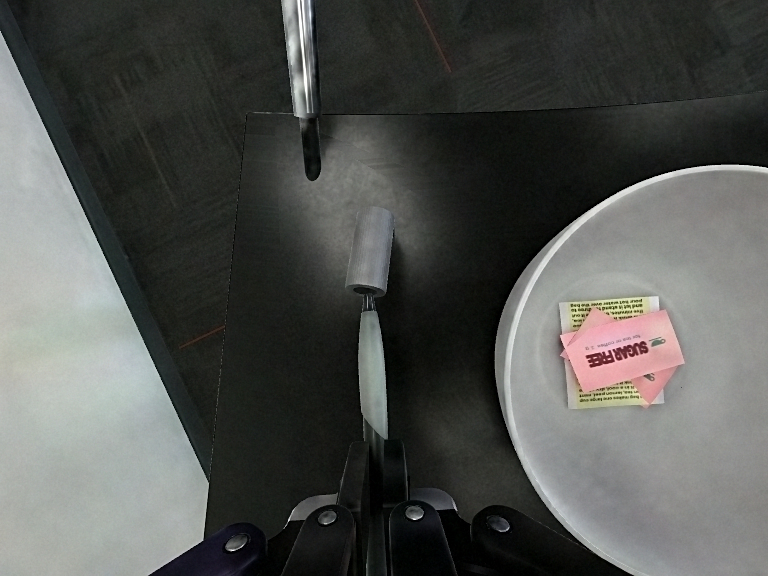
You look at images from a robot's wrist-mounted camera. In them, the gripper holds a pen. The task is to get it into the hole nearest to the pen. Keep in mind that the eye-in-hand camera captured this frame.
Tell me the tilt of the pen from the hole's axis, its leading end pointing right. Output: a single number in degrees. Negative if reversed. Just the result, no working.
-10.1

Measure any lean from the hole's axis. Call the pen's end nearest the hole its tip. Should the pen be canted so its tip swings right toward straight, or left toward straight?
Right

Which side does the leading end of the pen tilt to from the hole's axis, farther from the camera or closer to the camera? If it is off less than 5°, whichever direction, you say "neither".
neither
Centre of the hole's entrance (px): [365, 291]
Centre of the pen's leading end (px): [368, 294]
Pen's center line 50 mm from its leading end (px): [374, 416]
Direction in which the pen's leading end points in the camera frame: [-0.06, -0.95, 0.30]
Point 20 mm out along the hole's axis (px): [359, 336]
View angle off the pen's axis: 73.9°
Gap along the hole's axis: 1.3 mm
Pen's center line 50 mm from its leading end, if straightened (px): [351, 416]
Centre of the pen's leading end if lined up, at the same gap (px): [364, 294]
